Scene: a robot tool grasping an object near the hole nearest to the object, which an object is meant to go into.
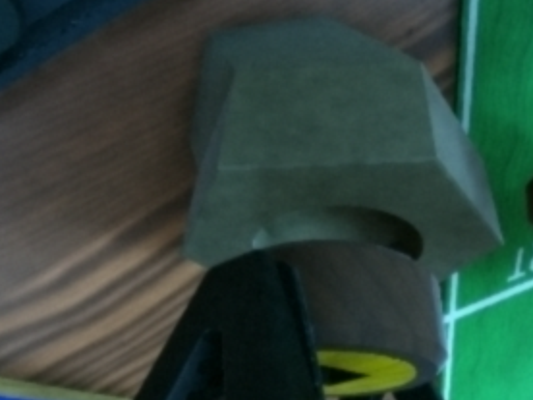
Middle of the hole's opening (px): [338, 251]
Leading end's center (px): [326, 286]
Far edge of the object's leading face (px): [327, 321]
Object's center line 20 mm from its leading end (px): [326, 375]
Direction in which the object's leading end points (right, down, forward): [-0.01, -0.82, 0.58]
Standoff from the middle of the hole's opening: 21.8 mm
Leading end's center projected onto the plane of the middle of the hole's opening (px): [327, 209]

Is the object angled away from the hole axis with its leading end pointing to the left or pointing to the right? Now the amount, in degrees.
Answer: 0°

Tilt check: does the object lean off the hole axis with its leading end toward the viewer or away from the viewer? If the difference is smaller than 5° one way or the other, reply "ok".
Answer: ok

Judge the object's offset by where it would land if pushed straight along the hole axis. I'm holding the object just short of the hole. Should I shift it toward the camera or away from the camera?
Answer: I should shift it away from the camera.

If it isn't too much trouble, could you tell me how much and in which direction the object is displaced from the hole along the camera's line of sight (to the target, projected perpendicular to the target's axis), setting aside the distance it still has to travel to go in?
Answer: 24.2 mm toward the camera
